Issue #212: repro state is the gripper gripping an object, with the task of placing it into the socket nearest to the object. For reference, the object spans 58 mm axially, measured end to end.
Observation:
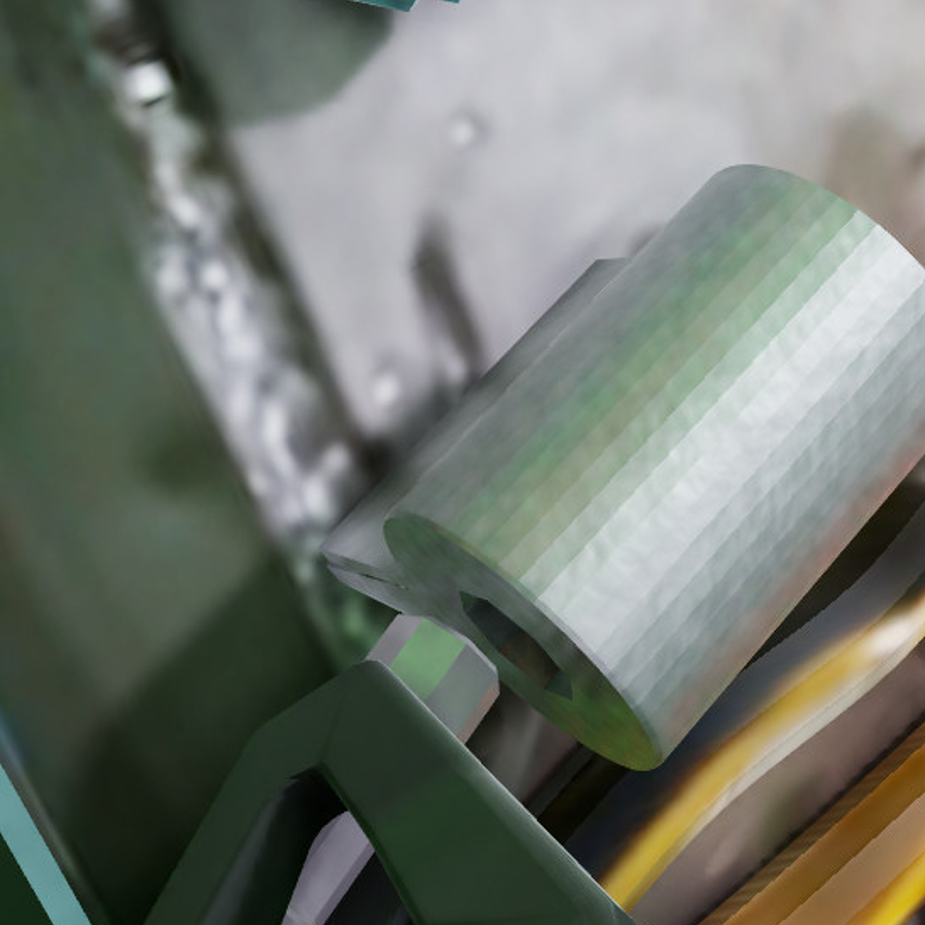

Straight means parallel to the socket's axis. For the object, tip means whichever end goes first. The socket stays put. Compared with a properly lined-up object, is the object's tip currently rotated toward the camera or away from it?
The tip is rotated 6.3° away from the camera.
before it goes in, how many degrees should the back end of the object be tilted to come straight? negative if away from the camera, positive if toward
-6.3°
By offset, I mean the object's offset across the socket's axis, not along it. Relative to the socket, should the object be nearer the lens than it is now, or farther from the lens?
Nearer
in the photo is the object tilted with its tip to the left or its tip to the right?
left
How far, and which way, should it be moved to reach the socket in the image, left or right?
4 mm right
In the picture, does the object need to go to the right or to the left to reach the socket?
It needs to go to the right.
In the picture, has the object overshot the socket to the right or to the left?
It has overshot to the left.
